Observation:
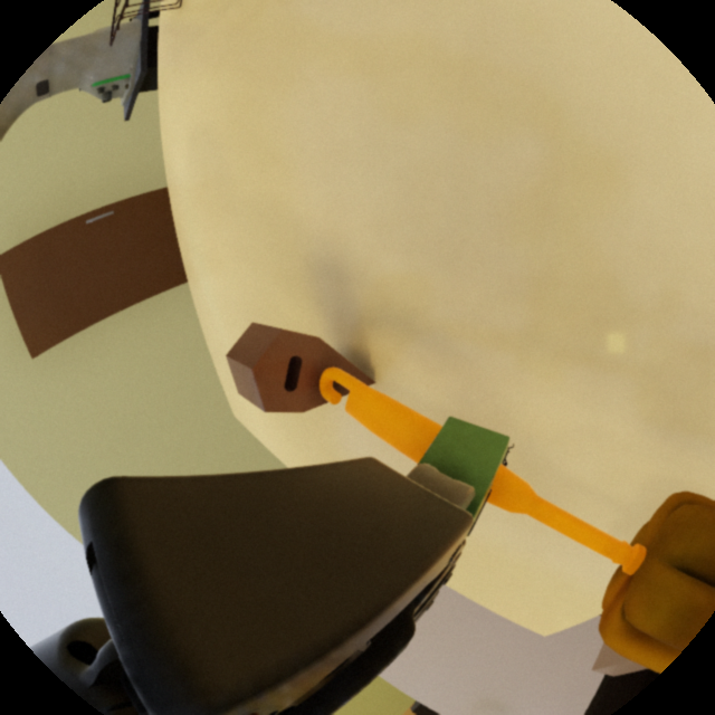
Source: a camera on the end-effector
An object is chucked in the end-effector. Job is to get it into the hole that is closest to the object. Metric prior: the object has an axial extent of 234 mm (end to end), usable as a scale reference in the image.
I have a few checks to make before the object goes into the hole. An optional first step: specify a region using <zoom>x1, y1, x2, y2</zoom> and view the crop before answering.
<zoom>250, 340, 430, 520</zoom>
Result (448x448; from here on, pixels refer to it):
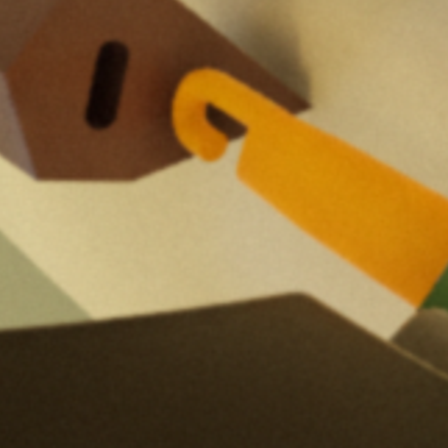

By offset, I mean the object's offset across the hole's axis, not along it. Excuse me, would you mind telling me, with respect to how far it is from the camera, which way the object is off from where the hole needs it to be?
Too far from the camera

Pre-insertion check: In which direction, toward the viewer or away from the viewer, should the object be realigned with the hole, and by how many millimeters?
Toward the viewer, 16.2 mm

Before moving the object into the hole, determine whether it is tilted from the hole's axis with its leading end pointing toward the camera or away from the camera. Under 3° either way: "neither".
neither

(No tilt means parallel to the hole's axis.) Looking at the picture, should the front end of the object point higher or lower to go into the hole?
lower

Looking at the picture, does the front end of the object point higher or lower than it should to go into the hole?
higher

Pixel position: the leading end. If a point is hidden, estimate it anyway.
[181, 94]

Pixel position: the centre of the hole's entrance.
[107, 85]

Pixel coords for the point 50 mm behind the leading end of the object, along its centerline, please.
[360, 208]

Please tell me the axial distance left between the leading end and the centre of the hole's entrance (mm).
2.9 mm

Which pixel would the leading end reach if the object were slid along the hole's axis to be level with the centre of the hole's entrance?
[172, 90]

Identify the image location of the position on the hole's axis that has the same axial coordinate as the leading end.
[115, 88]
